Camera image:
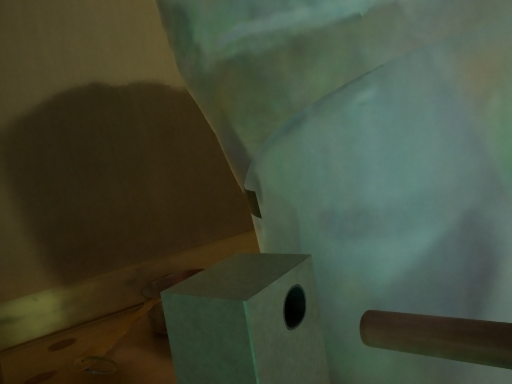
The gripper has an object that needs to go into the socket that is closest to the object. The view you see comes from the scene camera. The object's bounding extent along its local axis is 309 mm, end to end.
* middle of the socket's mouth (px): (295, 307)
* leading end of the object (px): (362, 327)
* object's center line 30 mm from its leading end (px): (472, 339)
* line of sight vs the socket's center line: 61.4 deg
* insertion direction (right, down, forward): [-0.83, 0.07, 0.56]
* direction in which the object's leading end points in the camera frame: [-0.83, 0.08, 0.55]
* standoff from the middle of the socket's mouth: 23.8 mm
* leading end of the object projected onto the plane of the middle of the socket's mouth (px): (294, 319)
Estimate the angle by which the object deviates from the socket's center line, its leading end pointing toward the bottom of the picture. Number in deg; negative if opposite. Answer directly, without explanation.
0.7
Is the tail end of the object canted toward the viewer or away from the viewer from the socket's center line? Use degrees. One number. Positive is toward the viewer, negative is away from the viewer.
-0.7
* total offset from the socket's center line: 3.8 mm
